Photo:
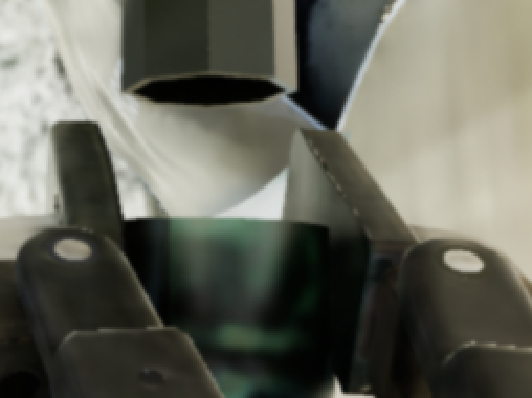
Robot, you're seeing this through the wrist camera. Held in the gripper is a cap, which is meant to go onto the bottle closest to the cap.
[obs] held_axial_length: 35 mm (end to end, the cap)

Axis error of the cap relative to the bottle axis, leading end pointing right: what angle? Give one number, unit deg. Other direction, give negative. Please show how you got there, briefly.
Leading end at (211, 227)
10 mm back along its center line: (212, 302)
If it were straight, that would be at (212, 302)
The difference has a component of 0.4 px left
At about 7.65 px/mm, that's 0.4 / 7.65 = 0.1 mm
Its rear end leans asin(0.1 / 10) = 1° that way, so its leading end points right
So: +1
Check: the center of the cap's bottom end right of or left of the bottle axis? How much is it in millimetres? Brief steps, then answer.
Leading end at (211, 227), bottle at (208, 91)
Gap along the axis ≈ 21.1 mm
Pushed straight on, it lands at (208, 75)
Its miss has a component of 1.2 px right
Scale that way ≈ 7.08 px/mm
Offset = 1.2 / 7.08 = 0.2 mm
So: 0.2 mm right
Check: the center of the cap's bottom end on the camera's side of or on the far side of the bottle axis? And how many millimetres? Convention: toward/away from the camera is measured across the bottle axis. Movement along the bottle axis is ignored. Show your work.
Leading end at (211, 227), bottle at (208, 91)
Gap along the axis ≈ 21.1 mm
Pushed straight on, it lands at (208, 75)
Its miss has a component of 16.1 px towards the camera
Scale that way ≈ 1.49 px/mm
Offset = 16.1 / 1.49 = 10.8 mm
So: 10.8 mm to the camera's side
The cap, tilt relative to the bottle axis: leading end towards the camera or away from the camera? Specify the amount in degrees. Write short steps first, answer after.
If it were straight, the cap would be seen about 85° from end-on
It's seen about 85° from end-on
Its rear end leans 85 - 85 = 0°
So: 0°
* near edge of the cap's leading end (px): (211, 216)
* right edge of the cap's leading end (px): (329, 229)
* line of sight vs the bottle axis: 78°
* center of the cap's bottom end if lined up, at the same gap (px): (210, 234)
